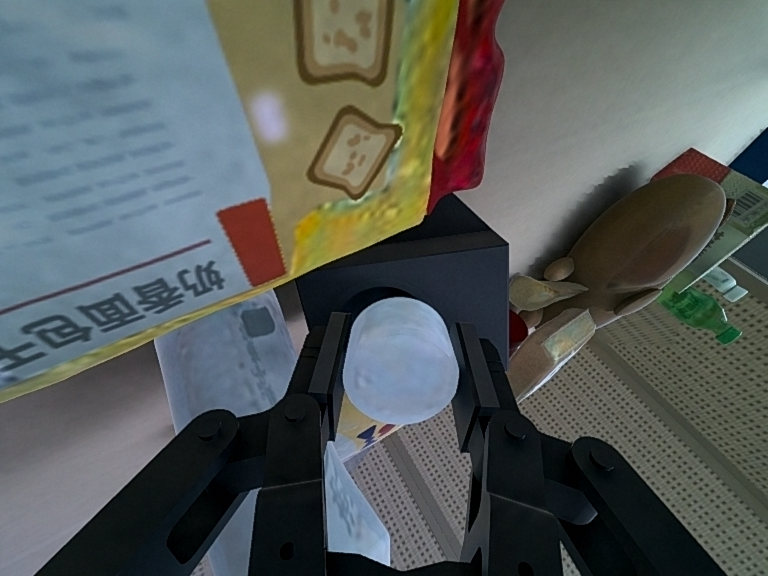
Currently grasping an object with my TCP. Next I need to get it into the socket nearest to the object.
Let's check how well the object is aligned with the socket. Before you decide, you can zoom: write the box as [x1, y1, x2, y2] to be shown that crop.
[310, 220, 520, 430]
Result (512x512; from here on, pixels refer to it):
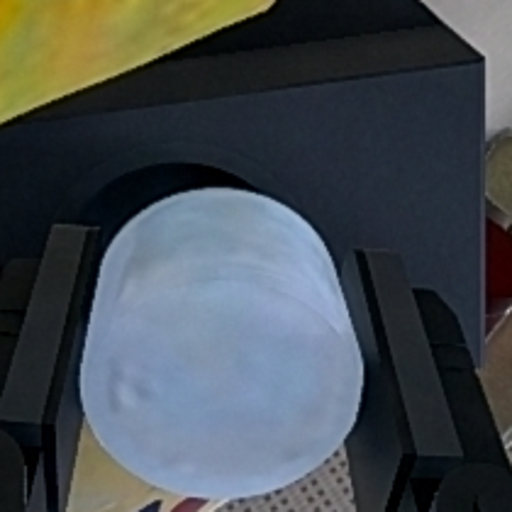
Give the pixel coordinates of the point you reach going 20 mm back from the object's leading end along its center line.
[220, 372]
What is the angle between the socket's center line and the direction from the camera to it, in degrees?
30.6°
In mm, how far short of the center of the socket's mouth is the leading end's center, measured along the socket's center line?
8.8 mm
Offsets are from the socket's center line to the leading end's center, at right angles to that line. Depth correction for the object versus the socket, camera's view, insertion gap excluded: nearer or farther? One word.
farther
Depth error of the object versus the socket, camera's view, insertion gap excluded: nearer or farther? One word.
nearer
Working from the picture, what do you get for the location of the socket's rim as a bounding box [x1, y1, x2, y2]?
[65, 162, 293, 363]
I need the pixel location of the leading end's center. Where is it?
[216, 292]
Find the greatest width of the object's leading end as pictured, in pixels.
237 px
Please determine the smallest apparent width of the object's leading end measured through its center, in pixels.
203 px
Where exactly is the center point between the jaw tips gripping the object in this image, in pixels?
[220, 308]
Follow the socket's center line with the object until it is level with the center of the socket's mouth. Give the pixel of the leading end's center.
[214, 264]
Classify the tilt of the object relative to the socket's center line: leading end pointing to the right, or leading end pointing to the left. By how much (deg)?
0.0°
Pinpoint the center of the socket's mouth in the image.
[178, 268]
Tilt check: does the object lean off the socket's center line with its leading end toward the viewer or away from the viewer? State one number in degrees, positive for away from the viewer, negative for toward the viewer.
-0.2
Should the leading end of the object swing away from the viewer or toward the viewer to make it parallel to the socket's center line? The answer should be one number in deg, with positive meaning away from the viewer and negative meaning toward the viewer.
0.2
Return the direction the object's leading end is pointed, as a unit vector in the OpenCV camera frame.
[0.01, -0.40, 0.92]
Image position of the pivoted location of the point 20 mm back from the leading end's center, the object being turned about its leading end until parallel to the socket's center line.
[220, 372]
